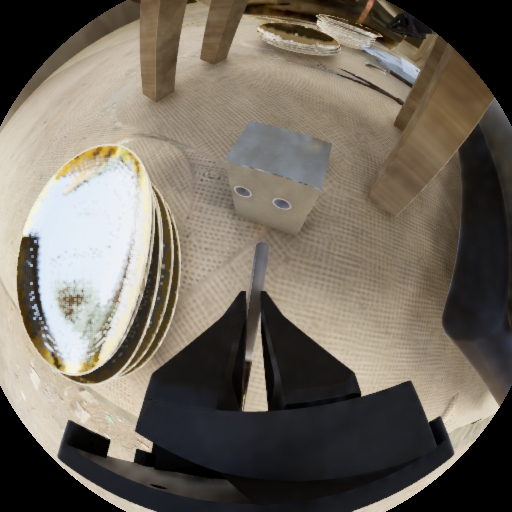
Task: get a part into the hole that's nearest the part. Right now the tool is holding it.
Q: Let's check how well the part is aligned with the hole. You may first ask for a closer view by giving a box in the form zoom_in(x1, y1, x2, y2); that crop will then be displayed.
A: zoom_in(190, 160, 340, 310)
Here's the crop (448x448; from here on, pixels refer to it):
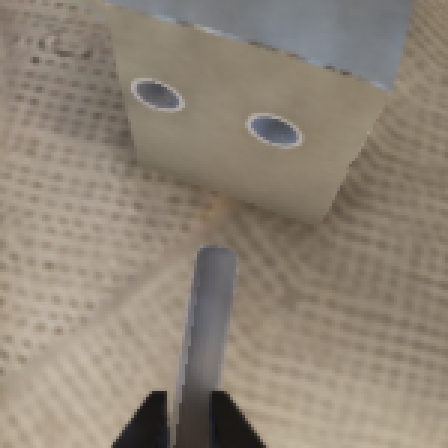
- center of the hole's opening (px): (274, 131)
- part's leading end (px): (218, 248)
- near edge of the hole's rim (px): (278, 120)
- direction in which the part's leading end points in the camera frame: [0.15, -0.98, 0.11]
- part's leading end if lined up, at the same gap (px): (227, 262)
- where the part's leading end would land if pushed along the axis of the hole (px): (268, 112)
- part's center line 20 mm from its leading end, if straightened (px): (184, 339)
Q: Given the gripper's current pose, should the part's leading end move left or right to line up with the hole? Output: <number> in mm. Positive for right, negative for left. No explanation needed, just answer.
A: +3
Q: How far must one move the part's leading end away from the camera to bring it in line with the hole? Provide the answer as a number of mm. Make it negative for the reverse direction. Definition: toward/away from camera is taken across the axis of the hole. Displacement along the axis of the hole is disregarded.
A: +7
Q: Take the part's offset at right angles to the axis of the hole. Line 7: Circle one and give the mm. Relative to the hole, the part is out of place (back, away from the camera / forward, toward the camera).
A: Forward, toward the camera, 7 mm
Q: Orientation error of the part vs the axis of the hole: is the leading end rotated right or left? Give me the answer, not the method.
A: left
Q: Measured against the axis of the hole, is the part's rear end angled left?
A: no
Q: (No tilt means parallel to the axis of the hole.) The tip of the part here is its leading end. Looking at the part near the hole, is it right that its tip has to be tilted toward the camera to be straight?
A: No
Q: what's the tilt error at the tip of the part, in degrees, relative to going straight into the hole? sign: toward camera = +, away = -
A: +7°
